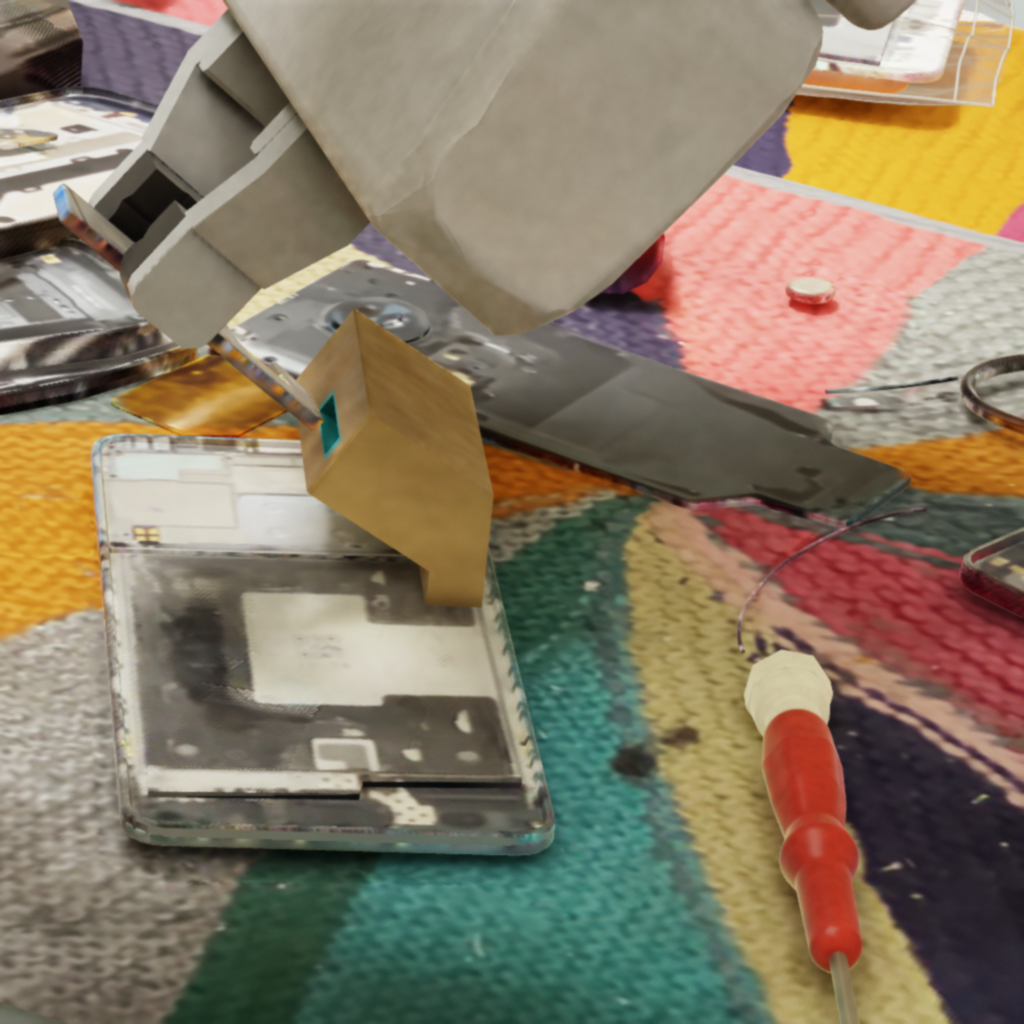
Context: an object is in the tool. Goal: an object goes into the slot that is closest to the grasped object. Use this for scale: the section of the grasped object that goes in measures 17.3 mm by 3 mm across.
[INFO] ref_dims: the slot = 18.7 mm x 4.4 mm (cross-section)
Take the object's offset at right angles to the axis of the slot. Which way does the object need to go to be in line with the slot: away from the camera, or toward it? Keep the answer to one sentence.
It needs to go away from the camera.
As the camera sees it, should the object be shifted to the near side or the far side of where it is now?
the far side
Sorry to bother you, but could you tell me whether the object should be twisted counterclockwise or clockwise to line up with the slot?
Clockwise
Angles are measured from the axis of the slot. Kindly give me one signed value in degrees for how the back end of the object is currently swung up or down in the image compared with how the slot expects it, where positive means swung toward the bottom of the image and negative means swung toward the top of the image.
-6°
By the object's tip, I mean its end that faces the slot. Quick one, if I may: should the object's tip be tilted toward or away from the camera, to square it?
Toward
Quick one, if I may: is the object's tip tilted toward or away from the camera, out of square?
Away
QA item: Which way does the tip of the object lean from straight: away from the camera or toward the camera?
The tip leans 7° away from the camera.
